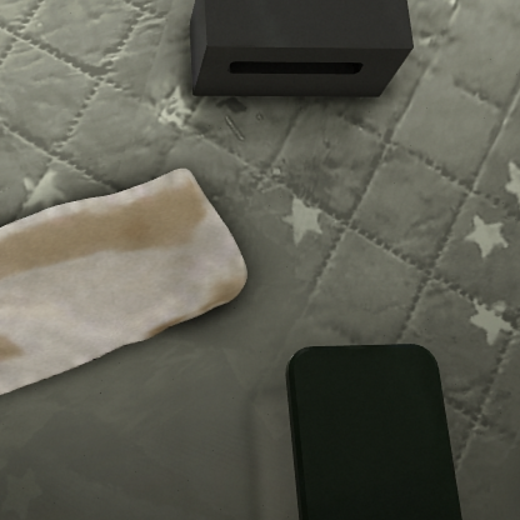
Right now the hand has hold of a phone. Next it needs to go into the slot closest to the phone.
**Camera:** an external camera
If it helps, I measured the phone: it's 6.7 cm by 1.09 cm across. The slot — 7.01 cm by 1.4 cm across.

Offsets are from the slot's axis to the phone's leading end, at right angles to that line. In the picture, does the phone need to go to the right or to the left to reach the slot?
It needs to go to the left.
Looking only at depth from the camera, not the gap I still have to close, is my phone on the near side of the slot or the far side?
It's on the near side.
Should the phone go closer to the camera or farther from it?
Farther
